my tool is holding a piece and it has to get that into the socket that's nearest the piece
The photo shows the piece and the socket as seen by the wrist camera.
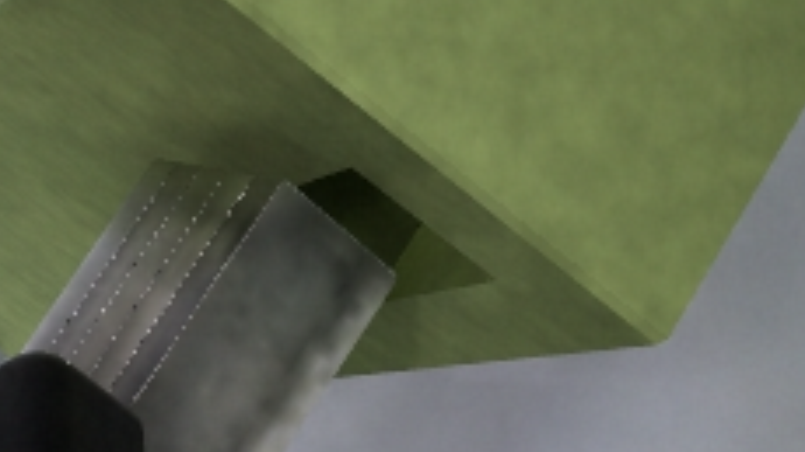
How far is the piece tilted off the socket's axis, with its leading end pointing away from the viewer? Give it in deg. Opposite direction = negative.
-5
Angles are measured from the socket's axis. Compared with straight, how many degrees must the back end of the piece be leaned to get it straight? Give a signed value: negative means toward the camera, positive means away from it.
-5°
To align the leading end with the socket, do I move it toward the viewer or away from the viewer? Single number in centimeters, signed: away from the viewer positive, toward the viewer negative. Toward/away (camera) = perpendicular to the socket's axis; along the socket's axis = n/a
+0.04
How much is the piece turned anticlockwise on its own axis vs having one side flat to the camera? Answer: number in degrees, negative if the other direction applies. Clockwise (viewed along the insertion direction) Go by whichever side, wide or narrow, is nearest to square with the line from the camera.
-30
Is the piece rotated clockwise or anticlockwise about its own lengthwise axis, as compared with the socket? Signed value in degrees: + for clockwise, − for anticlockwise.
+15
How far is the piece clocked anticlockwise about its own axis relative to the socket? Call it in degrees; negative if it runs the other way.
-15
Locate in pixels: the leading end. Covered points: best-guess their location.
(273, 210)
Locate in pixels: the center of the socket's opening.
(362, 240)
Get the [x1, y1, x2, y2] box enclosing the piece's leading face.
[156, 154, 402, 272]
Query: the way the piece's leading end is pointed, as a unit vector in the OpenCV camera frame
[0.57, -0.80, 0.17]
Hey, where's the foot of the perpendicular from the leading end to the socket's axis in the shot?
(348, 261)
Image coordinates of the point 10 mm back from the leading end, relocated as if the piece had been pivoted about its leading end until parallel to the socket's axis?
(185, 342)
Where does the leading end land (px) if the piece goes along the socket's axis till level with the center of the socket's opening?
(287, 190)
